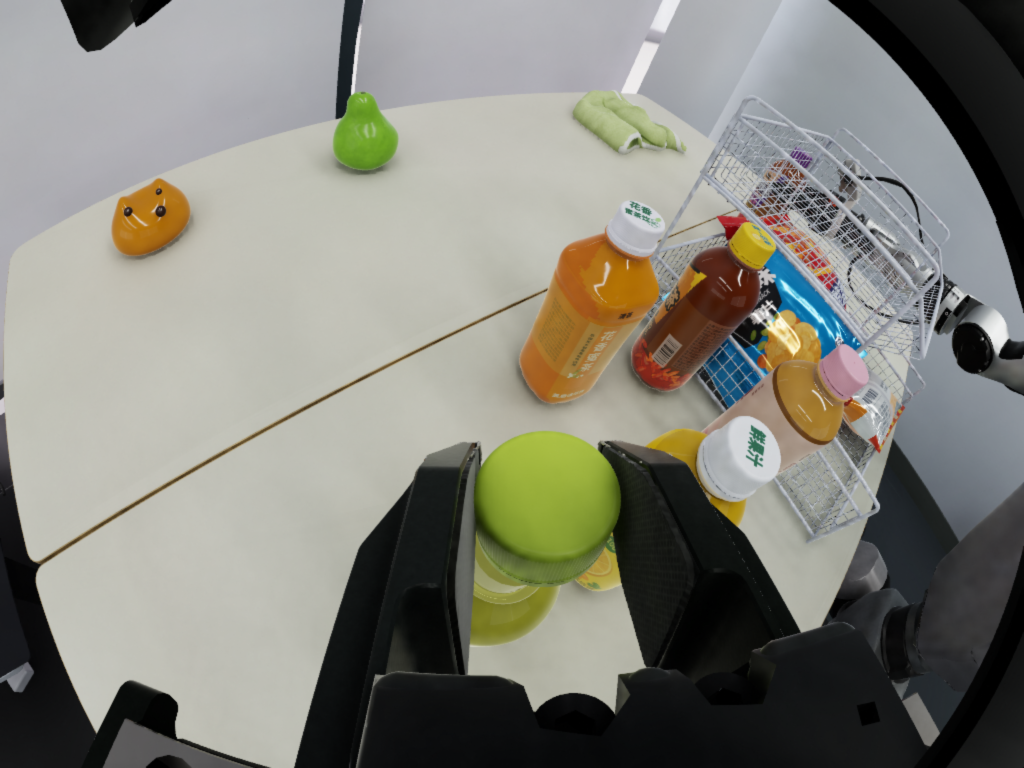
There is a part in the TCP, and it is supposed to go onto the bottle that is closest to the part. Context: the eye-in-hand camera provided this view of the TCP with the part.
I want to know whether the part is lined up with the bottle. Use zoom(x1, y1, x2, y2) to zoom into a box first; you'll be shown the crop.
zoom(390, 360, 640, 610)
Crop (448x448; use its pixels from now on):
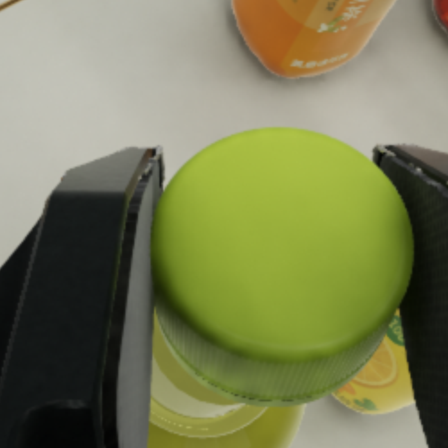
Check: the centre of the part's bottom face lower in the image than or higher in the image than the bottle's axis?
lower
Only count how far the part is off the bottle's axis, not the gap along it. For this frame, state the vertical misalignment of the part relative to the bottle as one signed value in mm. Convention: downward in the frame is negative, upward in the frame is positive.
-1.6 mm
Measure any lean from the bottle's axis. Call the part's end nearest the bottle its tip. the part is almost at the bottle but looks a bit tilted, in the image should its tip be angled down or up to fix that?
its tip should be angled up.
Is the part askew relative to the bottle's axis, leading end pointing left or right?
right
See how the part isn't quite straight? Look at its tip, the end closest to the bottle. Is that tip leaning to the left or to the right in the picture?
Right
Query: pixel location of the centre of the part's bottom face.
(272, 296)
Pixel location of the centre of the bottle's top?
(224, 330)
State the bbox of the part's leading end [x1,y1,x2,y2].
[155, 197, 386, 407]
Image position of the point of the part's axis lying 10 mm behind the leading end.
(278, 263)
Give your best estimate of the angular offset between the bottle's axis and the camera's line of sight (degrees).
19
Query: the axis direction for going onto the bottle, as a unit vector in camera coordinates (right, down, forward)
[-0.24, 0.53, 0.81]
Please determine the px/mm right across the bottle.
6.2
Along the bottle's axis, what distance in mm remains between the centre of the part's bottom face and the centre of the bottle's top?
27.1 mm
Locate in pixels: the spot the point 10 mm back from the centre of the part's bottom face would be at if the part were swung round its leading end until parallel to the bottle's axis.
(298, 274)
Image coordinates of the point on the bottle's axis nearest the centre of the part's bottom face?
(276, 285)
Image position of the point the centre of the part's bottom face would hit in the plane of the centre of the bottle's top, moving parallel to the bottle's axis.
(220, 340)
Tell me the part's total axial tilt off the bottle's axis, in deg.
15
